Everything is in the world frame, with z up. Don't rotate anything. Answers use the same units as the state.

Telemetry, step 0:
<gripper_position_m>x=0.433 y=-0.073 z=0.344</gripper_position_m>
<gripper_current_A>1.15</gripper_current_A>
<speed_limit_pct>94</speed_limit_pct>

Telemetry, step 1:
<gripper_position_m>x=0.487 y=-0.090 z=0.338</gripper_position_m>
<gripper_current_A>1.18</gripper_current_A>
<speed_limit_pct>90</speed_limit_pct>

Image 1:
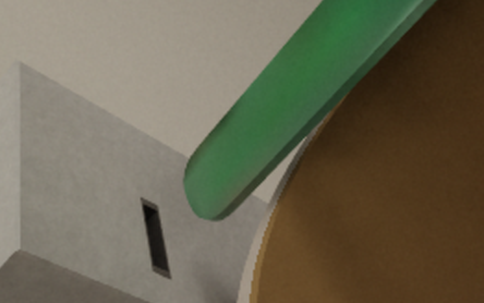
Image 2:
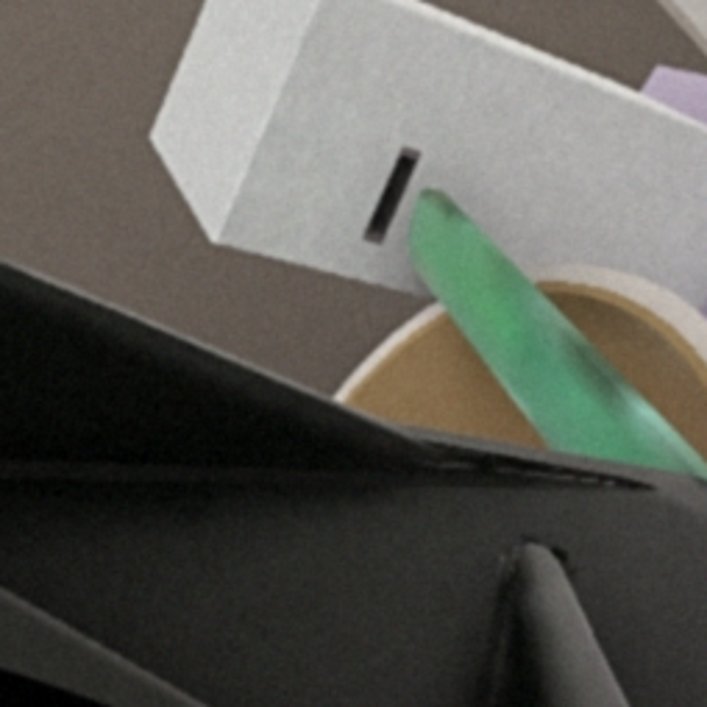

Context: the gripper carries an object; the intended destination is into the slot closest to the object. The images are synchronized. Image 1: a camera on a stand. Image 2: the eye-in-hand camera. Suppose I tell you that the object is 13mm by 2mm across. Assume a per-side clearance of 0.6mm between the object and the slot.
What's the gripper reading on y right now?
-0.090 m
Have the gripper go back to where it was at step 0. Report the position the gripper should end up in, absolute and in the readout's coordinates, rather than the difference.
x=0.433 y=-0.073 z=0.344
